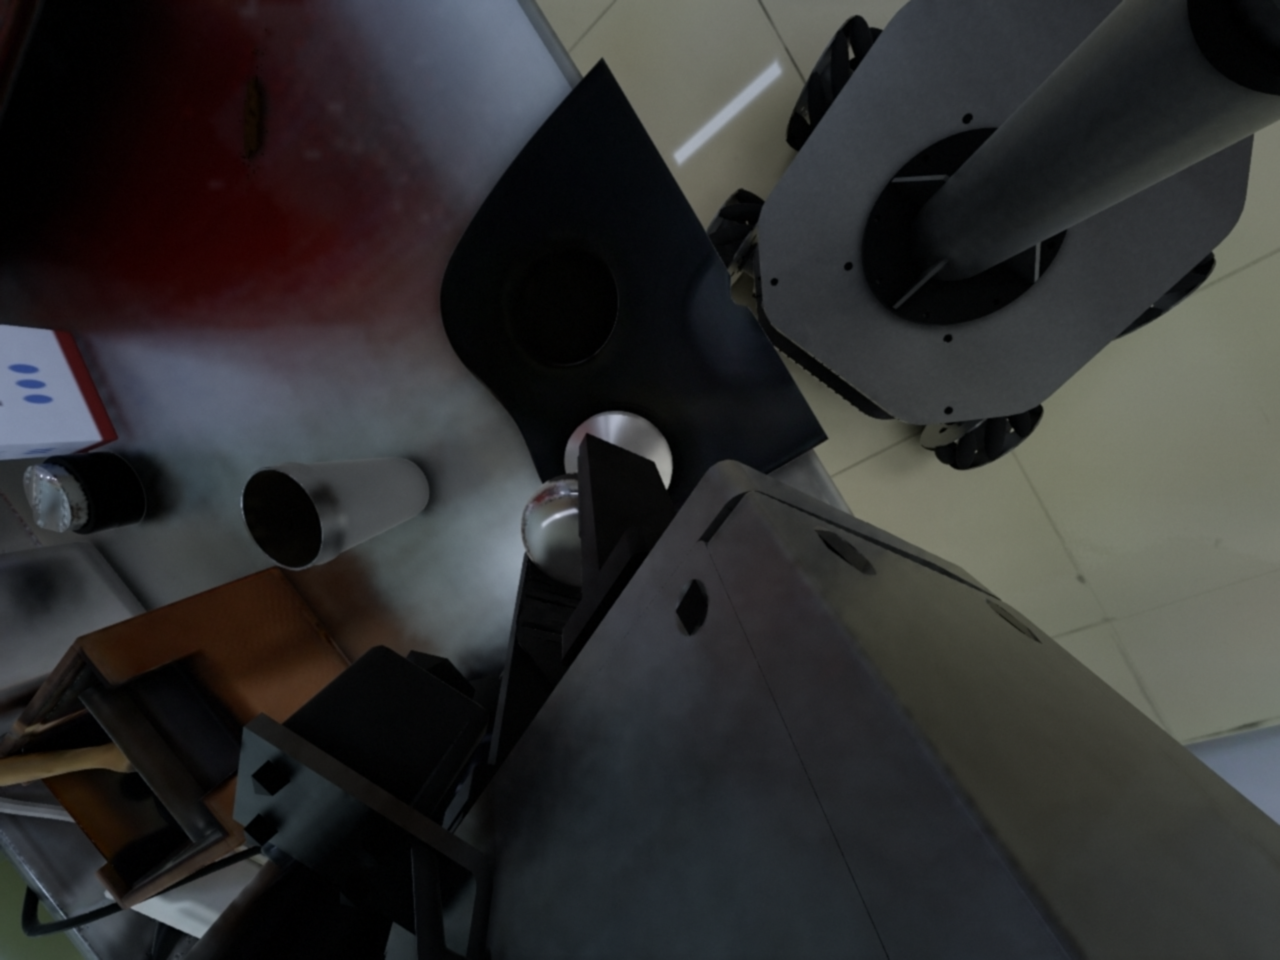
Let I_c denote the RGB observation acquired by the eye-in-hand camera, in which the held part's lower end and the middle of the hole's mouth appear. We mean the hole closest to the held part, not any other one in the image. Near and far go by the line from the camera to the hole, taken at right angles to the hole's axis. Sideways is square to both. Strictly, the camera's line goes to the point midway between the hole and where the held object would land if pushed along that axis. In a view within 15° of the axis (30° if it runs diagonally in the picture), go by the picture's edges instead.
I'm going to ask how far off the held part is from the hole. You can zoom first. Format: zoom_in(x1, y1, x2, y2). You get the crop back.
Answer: zoom_in(460, 370, 700, 610)
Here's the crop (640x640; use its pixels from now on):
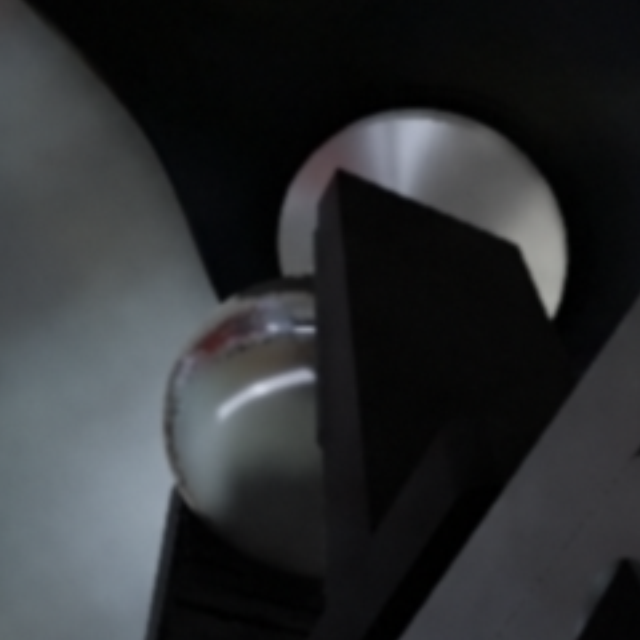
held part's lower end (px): (424, 250)
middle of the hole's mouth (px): (436, 245)
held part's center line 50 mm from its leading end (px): (363, 354)
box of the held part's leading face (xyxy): [287, 108, 566, 377]
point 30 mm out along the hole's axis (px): (390, 271)
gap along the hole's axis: 9.0 mm
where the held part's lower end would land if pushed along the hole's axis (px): (436, 243)
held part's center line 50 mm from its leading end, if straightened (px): (331, 303)
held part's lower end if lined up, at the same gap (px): (423, 252)
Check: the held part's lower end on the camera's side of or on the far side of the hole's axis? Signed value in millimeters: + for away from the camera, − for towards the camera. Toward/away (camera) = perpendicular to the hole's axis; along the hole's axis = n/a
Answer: -0.3
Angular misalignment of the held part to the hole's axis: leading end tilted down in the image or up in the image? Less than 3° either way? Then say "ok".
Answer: up
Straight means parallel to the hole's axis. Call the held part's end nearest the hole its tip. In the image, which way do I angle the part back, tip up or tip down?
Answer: Tip down
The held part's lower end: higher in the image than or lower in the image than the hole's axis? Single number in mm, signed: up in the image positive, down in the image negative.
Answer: 0.3
